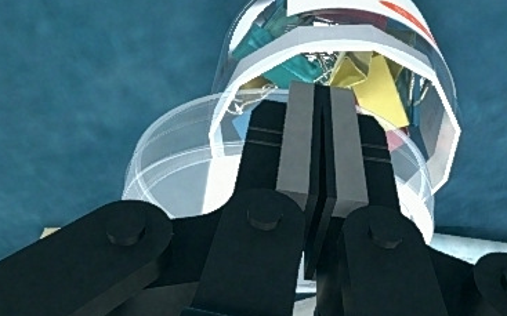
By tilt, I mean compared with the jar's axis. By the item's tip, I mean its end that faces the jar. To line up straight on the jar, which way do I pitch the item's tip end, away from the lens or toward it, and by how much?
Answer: Away from the lens, 14°
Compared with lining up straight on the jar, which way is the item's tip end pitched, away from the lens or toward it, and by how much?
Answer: Toward the lens, 14°
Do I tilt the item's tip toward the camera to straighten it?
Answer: No.
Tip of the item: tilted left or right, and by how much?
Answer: Right by 3°
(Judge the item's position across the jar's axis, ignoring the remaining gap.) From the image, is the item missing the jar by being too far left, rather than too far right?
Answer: Yes
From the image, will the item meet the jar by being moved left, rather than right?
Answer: No
